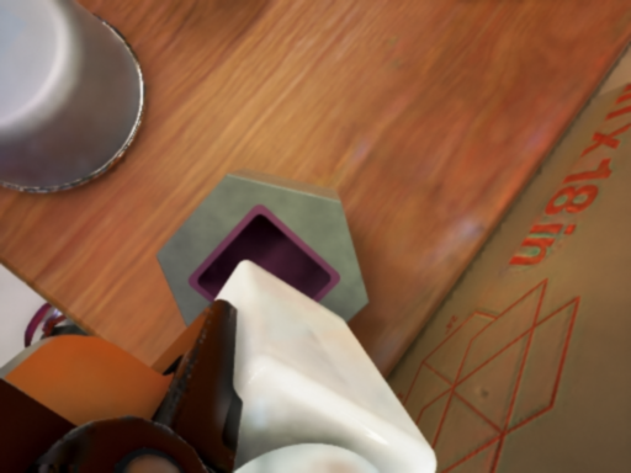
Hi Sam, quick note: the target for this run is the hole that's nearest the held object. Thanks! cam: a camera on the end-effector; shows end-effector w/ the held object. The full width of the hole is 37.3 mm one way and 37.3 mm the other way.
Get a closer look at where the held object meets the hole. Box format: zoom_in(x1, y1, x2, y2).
zoom_in(130, 83, 520, 473)
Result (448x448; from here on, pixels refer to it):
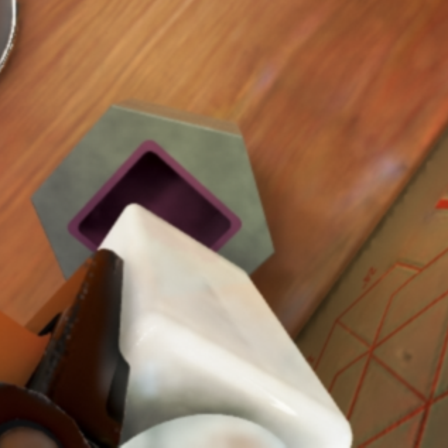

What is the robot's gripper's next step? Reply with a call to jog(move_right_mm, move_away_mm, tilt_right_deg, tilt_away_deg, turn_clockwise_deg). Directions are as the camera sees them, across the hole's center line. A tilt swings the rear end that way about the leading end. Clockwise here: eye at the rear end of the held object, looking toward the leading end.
jog(-5.3, -1.6, -8, 14, 8)

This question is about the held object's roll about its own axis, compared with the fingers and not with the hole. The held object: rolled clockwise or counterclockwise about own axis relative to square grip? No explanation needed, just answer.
Counterclockwise

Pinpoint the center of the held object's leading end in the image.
[152, 298]

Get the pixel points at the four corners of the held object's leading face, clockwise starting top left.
[130, 198], [249, 273], [172, 393], [45, 327]

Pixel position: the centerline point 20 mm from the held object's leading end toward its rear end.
[158, 336]

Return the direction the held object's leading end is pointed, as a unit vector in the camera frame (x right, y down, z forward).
[-0.21, -0.06, 0.98]

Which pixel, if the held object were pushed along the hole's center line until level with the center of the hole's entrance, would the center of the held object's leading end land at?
[168, 235]
